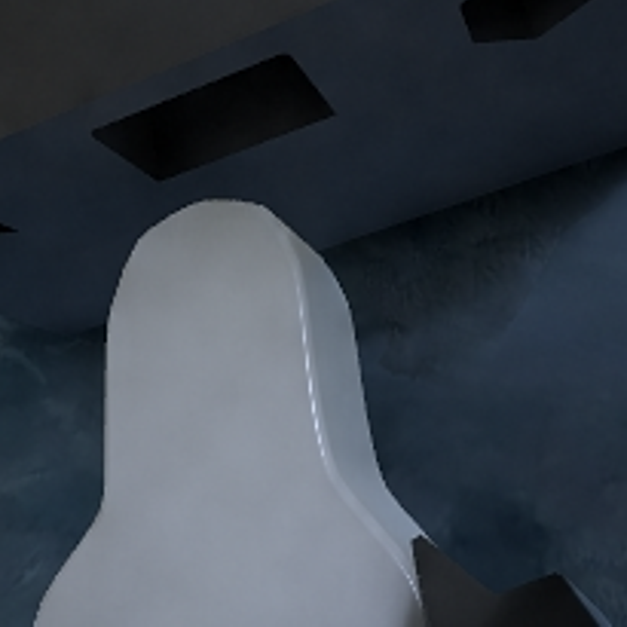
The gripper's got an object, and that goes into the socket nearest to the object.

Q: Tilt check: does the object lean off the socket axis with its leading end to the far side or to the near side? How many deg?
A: 0.7° to the far side

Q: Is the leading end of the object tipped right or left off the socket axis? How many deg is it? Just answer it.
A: 6.3° right

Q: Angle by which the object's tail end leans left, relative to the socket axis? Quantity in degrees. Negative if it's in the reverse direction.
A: 6.3

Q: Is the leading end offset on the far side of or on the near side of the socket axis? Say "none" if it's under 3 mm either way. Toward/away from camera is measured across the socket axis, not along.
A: far side

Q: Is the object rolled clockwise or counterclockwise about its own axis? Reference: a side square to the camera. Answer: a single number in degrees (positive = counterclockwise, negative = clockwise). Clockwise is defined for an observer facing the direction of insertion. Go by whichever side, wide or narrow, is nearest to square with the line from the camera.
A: 25.8
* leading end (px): (226, 222)
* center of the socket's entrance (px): (216, 123)
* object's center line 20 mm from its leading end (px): (232, 357)
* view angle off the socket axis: 58.8°
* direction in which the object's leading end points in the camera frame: [-0.09, -0.86, 0.51]
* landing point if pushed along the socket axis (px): (214, 150)
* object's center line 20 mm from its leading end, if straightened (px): (249, 356)
